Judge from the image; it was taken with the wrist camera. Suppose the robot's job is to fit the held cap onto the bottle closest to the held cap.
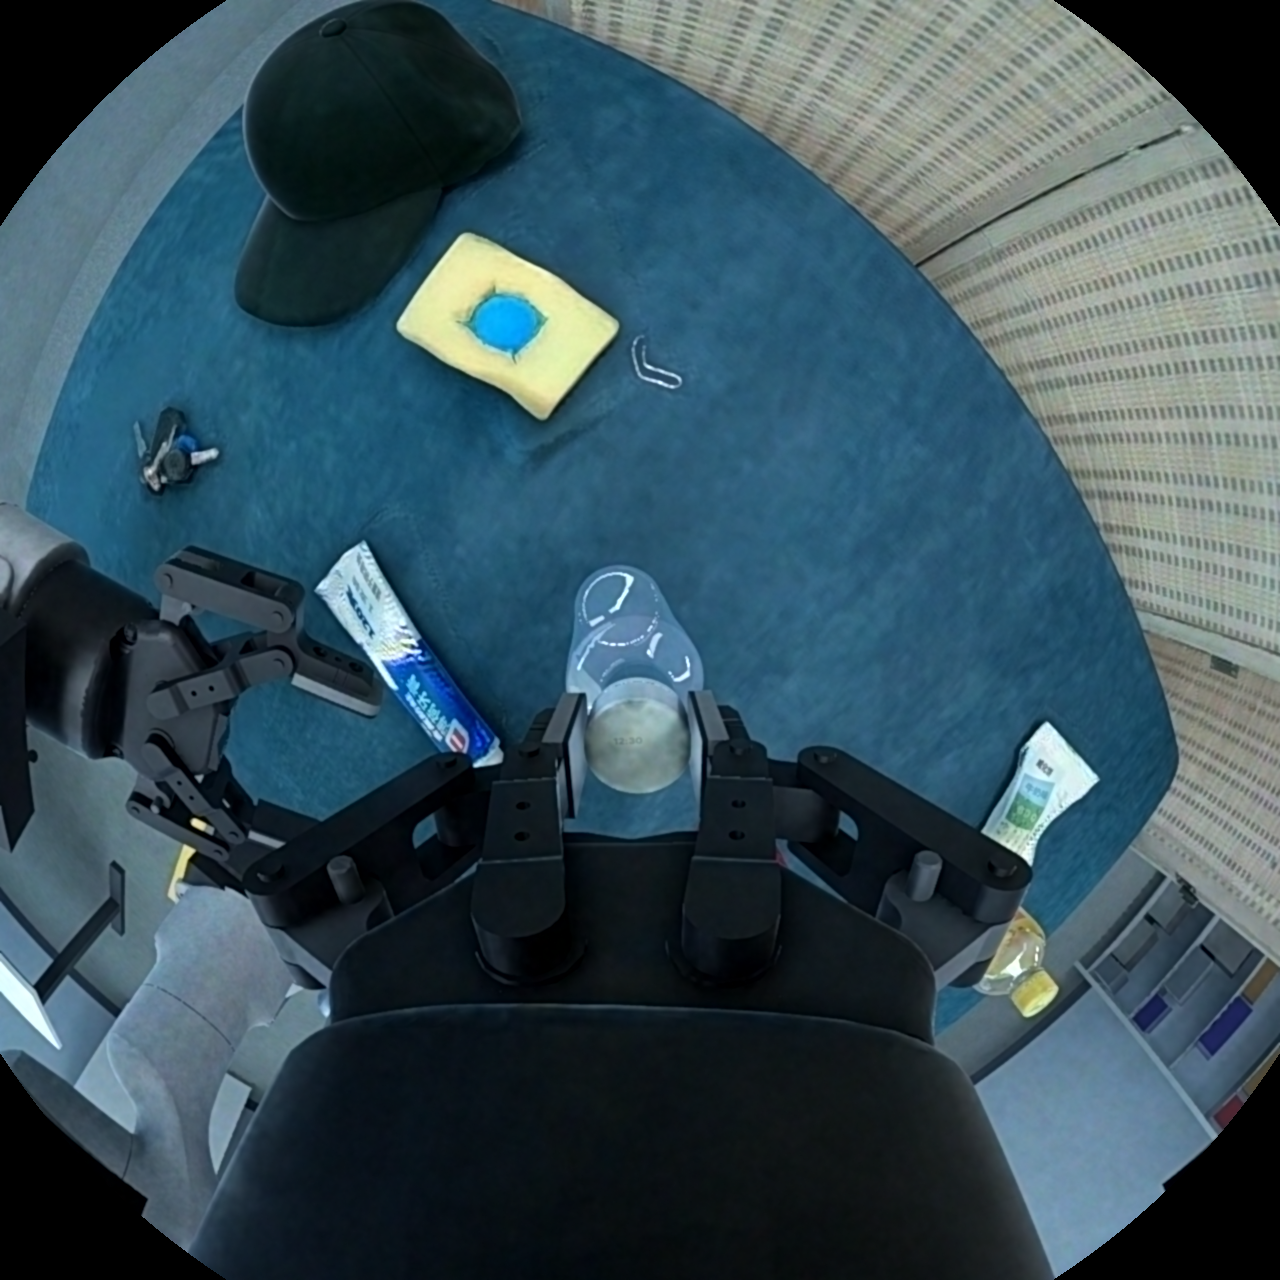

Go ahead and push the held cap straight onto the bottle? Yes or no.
No. Swing the held cap's tail end 5° to the right, pivoting on its leading end. Move the held cap 1.7 mm to the right and 2.6 mm further from the camera. Then push it straight on.
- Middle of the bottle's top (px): [640, 710]
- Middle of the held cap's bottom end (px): [638, 723]
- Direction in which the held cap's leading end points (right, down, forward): [0.01, -0.29, 0.96]
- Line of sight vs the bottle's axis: 24°
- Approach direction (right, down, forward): [-0.07, -0.27, 0.96]
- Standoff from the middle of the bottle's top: 15.8 mm
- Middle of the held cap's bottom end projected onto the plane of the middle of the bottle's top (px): [634, 704]
